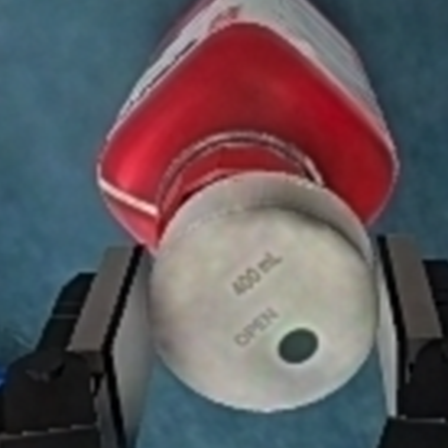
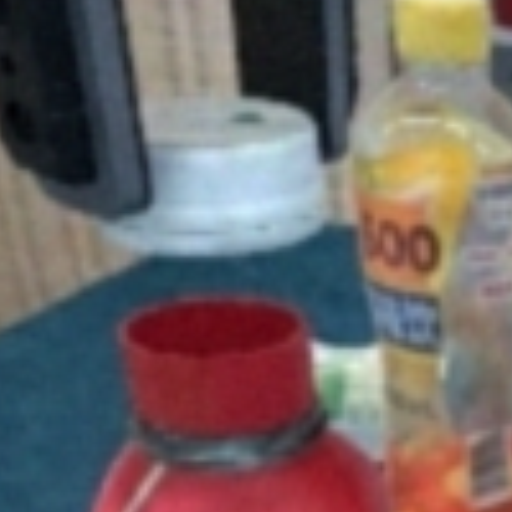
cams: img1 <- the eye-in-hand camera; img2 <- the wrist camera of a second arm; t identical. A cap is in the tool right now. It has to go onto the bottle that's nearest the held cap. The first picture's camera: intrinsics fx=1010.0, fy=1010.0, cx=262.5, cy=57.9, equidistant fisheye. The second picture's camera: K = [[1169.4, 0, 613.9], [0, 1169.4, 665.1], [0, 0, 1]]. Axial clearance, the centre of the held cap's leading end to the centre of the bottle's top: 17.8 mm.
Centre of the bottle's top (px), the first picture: (240, 247)
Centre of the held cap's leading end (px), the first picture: (265, 272)
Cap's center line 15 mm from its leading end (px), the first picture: (263, 309)
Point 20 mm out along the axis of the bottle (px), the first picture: (237, 290)
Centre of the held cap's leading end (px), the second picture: (214, 221)
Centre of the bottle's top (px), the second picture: (214, 326)
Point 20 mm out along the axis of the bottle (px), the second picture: (198, 217)
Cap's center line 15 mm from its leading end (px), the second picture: (200, 134)
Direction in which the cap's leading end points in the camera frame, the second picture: [-0.04, 0.80, 0.60]
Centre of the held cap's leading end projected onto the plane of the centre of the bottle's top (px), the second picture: (227, 316)
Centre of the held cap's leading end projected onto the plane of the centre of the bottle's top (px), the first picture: (266, 235)

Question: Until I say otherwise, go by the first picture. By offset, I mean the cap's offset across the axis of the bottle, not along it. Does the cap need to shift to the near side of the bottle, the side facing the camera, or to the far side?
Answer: far

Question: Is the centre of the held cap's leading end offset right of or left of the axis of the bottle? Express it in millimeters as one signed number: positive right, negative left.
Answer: 5

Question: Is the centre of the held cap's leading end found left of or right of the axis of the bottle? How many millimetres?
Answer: Right, 5 mm

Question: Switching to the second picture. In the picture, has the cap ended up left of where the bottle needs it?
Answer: No

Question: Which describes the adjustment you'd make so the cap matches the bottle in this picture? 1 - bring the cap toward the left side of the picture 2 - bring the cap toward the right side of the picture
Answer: 1
